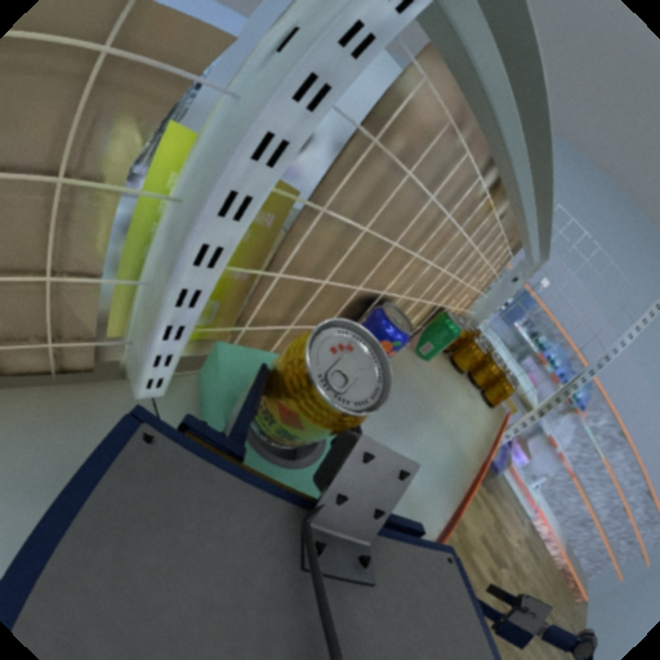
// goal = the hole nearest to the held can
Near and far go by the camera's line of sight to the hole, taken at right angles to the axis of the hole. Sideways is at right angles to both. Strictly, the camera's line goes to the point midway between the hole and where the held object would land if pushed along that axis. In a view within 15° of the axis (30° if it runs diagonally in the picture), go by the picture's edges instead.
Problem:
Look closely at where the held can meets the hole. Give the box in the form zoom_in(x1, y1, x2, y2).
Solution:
zoom_in(170, 240, 440, 510)
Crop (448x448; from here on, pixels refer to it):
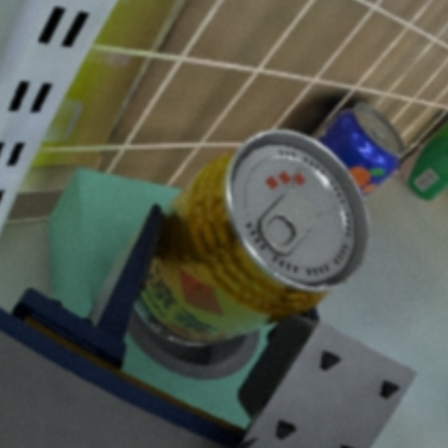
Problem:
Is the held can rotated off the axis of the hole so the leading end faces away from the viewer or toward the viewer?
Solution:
away
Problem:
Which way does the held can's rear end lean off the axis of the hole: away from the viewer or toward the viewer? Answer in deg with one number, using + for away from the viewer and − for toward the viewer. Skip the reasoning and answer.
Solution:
-14
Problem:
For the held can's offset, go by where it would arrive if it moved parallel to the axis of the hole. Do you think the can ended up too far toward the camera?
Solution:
Yes
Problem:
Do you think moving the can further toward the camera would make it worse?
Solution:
Yes
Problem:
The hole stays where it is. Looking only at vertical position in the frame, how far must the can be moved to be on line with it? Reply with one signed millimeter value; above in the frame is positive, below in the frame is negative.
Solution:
-7.7 mm
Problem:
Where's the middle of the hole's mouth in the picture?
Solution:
(190, 300)
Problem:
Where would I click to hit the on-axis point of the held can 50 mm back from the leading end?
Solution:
(244, 245)
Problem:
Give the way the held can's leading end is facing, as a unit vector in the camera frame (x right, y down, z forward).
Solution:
[-0.53, 0.47, 0.70]
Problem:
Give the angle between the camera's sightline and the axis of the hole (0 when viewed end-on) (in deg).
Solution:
42 deg
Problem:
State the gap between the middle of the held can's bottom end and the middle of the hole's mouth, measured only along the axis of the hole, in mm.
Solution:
16.9 mm
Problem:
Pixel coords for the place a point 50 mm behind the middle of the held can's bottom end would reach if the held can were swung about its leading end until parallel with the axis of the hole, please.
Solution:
(251, 221)
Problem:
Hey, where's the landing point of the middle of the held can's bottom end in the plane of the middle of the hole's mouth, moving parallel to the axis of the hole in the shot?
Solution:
(174, 294)
